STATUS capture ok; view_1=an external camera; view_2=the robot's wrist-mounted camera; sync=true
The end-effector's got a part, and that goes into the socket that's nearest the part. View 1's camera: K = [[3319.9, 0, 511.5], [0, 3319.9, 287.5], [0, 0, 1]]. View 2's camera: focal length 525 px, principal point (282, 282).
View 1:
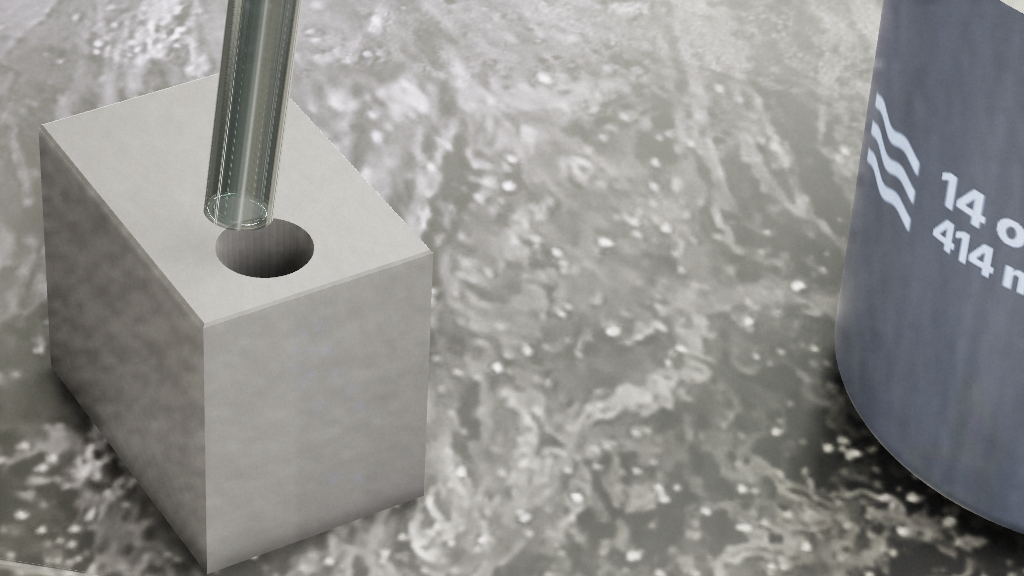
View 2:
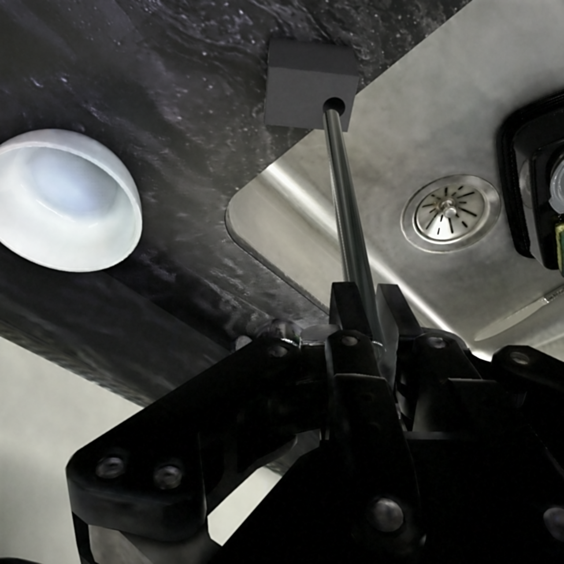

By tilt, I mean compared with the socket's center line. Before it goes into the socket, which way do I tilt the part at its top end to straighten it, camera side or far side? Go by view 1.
Camera side
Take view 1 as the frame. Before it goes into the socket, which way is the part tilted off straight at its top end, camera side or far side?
Far side
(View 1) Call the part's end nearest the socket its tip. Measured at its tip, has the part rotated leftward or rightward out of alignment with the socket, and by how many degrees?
Leftward, 6°
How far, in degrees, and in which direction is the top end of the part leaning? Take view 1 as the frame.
6° to the right
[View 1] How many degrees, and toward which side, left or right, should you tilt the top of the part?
6 degrees, left
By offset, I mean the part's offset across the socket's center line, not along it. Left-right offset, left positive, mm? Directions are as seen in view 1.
3.8 mm
